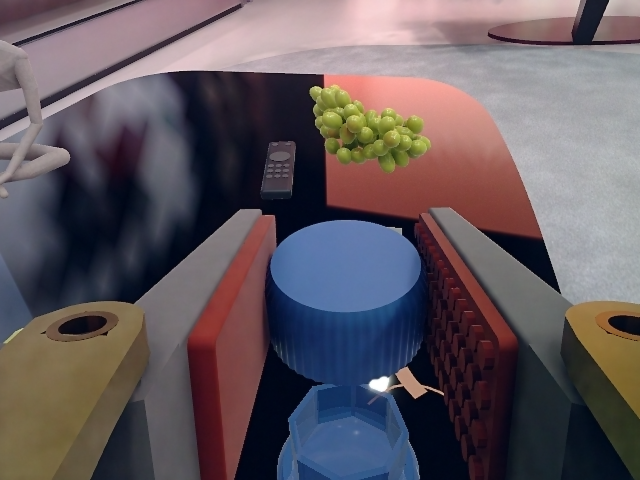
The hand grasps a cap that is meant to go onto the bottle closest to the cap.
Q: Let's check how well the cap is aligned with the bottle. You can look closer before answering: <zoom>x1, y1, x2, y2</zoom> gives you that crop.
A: <zoom>190, 160, 510, 480</zoom>
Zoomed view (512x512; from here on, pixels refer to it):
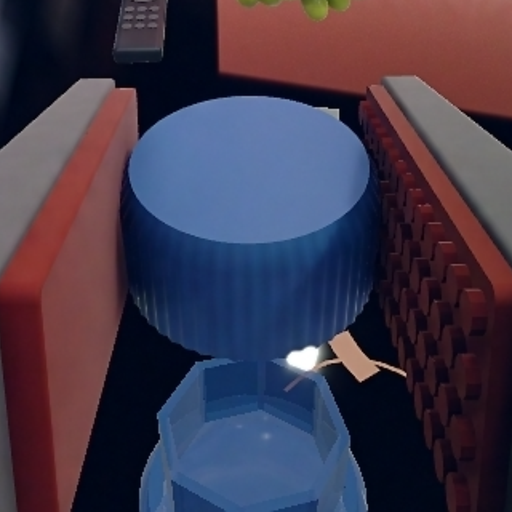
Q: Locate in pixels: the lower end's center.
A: (249,263)
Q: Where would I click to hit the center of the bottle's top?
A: (252,425)
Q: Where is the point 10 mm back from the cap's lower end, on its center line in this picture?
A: (248,201)
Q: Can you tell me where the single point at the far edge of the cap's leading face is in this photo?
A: (249,185)
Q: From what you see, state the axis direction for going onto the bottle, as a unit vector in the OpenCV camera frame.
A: [0.03, 0.81, 0.59]
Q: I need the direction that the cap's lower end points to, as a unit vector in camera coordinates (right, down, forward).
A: [0.04, 0.82, 0.58]
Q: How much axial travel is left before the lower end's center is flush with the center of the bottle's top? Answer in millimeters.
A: 20 mm
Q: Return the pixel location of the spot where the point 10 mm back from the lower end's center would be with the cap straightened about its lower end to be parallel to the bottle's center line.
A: (249,202)
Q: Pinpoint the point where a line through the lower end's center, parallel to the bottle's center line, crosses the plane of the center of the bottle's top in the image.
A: (249,367)
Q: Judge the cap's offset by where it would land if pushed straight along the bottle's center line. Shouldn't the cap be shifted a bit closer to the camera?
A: Yes
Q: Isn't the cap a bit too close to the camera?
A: No
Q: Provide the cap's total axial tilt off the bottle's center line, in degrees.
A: 1.0
